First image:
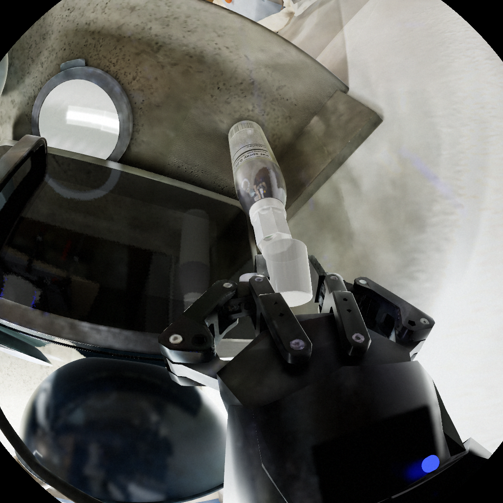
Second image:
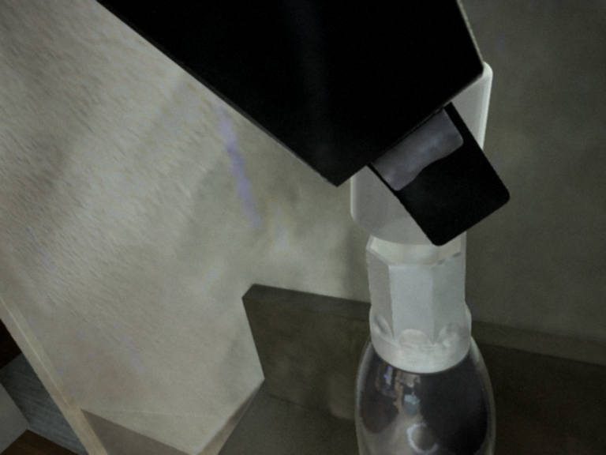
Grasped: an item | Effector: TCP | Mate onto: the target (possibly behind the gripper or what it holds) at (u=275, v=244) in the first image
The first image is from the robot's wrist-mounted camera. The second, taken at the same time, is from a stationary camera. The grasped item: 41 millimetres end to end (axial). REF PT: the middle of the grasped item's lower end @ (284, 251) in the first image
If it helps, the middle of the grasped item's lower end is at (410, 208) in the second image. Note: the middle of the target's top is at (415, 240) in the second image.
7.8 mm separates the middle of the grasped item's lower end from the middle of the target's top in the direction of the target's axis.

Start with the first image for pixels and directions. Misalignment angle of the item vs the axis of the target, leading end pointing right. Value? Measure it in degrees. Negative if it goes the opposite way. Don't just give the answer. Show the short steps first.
Leading end at (284, 251)
30 mm back along its center line: (288, 286)
If it were straight, that would be at (293, 285)
The difference has a component of 5.4 px left
At about 1.38 px/mm, that's 5.4 / 1.38 = 3.9 mm
Its back end leans asin(3.9 / 30) = 7° that way, so its leading end points right
Answer: 7
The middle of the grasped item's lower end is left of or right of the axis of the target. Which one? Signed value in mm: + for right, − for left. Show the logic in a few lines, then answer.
Leading end at (284, 251), target at (275, 244)
Gap along the axis ≈ 7.8 mm
Pushed straight on, it lands at (282, 243)
Its miss has a component of 6.6 px right
Scale that way ≈ 1.23 px/mm
Offset = 6.6 / 1.23 = 5.4 mm
Answer: 5.4
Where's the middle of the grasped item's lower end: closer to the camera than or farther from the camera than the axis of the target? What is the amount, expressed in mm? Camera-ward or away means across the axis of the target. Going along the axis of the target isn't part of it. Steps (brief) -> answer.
The first image: leading end at (284, 251), target at (275, 244)
The second image: leading end at (410, 208), target at (415, 240)
Let g be the gap along the axis, d the offset away from the first image's camera, and s the offset to the right in the first image
s ≈ 5.3 mm
In the first image it looks 7.4 mm out along the axis: 0.81 g + 0.59 d - 0.01 s = 7.4
In the second image it looks -1.1 mm across the axis (right is positive): 0.85 d - 0.53 s = -1.1
Solving: g = 7.7 mm, d = 2.0 mm
Answer: 2.0 mm farther
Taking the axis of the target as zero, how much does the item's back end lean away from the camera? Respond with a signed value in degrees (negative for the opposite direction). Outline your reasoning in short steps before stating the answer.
If it were straight, the item would be seen about 57° from end-on
It's seen about 58° from end-on
Its back end leans 58 - 57 = 1° farther from the camera, so its leading end points closer to the camera
Answer: 1
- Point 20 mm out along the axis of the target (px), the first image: (280, 265)
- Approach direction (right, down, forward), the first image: [-0.14, -0.80, 0.58]
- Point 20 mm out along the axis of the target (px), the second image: (413, 178)
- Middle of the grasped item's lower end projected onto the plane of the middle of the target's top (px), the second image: (411, 230)
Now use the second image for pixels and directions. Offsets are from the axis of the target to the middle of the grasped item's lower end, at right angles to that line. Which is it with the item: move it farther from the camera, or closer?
Move it closer to the camera, 5.6 mm.
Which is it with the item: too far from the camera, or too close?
Too far from the camera, 5.6 mm.
